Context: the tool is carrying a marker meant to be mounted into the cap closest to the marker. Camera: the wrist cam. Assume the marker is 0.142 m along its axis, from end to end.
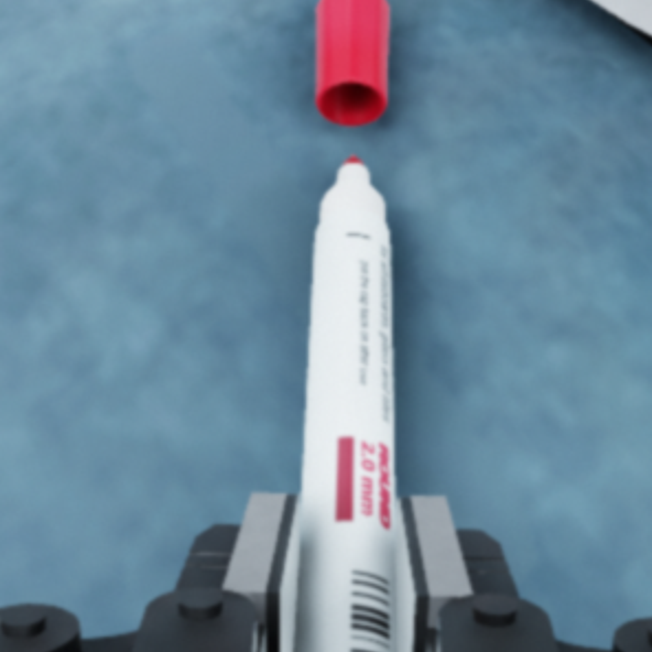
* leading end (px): [353, 158]
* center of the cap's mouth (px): [351, 103]
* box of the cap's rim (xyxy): [320, 82, 382, 124]
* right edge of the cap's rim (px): [382, 104]
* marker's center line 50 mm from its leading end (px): [351, 323]
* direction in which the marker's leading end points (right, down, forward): [0.03, -0.78, 0.63]
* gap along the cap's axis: 13 mm
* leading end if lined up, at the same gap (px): [350, 149]
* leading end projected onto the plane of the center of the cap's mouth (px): [354, 113]
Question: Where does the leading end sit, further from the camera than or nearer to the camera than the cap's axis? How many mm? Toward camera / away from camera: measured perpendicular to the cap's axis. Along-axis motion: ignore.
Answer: further, 3 mm
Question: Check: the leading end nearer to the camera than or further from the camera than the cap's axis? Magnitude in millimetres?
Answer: further, 3 mm
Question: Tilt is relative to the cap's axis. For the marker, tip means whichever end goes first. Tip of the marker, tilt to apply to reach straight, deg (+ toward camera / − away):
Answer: 14°
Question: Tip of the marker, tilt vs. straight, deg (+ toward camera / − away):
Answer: -14°
